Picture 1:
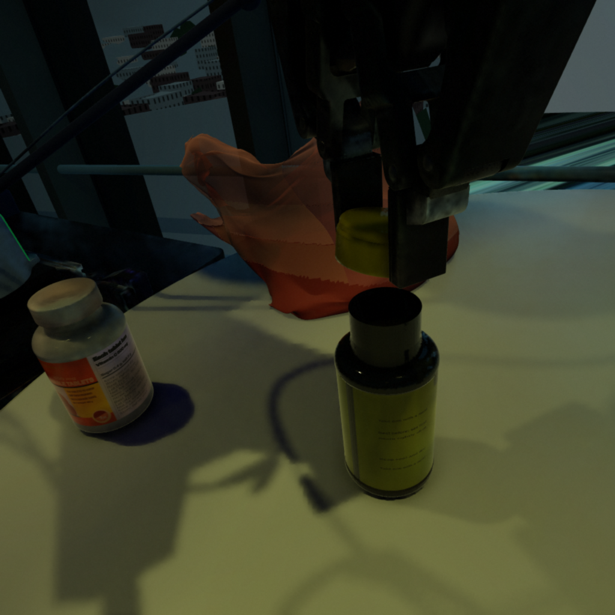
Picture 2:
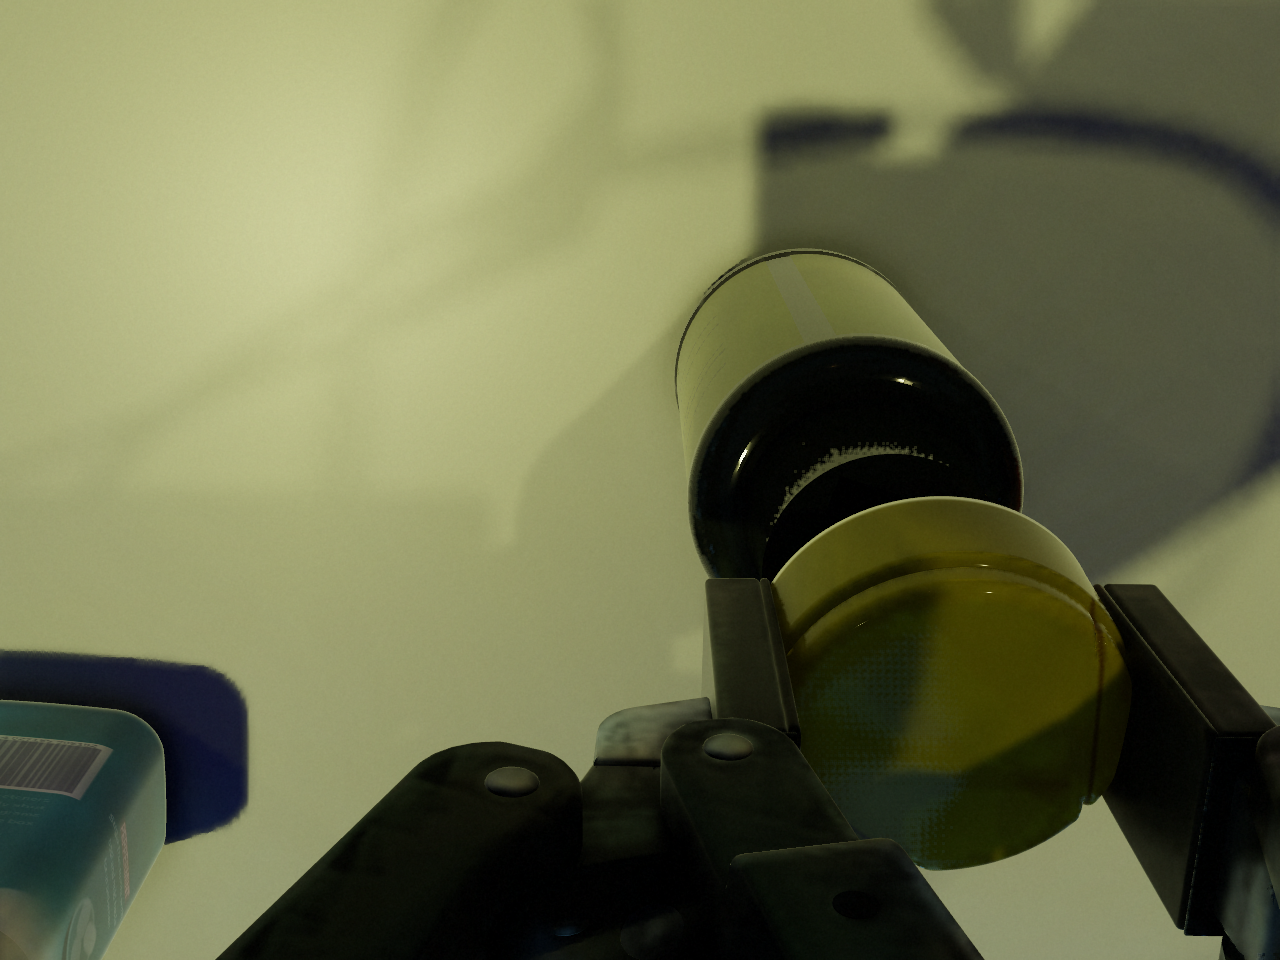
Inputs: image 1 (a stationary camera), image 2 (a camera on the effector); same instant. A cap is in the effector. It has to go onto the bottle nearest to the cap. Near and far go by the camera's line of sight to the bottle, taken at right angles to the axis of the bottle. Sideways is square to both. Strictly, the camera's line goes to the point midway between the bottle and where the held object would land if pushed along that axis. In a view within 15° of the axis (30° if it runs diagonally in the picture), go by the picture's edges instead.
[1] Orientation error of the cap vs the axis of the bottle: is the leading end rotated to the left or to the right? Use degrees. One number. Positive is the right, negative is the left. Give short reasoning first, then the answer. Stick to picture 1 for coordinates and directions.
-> Leading end at [382, 258]
10 mm back along its center line: [385, 236]
If it were straight, that would be at [381, 237]
The difference has a component of 3.9 px to the right
At about 2.48 px/mm, that's 3.9 / 2.48 = 1.6 mm
Its tail end leans asin(1.6 / 10) = 9° that way, so its leading end points to the left
Final answer: -9
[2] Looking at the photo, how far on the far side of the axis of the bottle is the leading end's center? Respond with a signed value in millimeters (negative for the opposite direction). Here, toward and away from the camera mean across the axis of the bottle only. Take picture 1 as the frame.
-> +0.1
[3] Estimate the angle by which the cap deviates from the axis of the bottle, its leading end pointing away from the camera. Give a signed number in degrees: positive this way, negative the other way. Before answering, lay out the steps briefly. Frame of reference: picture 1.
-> Leading end at [382, 258]
10 mm back along its center line: [385, 236]
If it were straight, that would be at [381, 237]
The difference has a component of 1.1 px further from the camera
At about 1.01 px/mm, that's 1.1 / 1.01 = 1.1 mm
Its tail end leans asin(1.1 / 10) = 6° that way, so its leading end points nearer to the camera
Final answer: -6
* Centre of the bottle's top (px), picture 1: [384, 305]
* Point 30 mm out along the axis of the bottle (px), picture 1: [383, 244]
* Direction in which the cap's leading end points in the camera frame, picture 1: [-0.06, 0.88, 0.46]
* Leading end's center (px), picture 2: [922, 644]
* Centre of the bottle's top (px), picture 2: [885, 571]
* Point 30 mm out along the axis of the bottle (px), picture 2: [930, 673]
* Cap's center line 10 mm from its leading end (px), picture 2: [938, 698]
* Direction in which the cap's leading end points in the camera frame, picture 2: [-0.01, -0.49, 0.87]
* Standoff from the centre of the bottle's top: 23.2 mm
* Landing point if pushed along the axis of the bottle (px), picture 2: [889, 568]
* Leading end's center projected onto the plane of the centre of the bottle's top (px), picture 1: [383, 305]
